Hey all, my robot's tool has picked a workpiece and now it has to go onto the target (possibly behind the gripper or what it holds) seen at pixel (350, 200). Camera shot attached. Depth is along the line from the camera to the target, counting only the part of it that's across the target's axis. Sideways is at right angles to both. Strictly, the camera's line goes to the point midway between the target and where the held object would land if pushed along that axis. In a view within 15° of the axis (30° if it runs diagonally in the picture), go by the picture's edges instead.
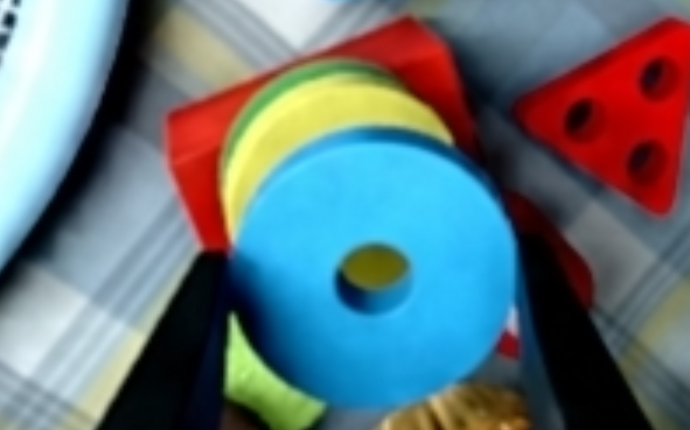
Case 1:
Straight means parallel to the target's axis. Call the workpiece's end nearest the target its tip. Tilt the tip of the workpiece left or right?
Left

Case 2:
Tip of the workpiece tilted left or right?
Right

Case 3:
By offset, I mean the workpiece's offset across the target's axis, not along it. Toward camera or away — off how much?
2 mm toward the camera.
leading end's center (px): (375, 253)
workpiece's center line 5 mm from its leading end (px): (375, 270)
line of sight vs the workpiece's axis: 29°
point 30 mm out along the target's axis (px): (389, 284)
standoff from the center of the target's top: 24 mm
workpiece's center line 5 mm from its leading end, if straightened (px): (383, 269)
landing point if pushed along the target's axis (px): (346, 191)
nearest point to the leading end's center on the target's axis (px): (379, 263)
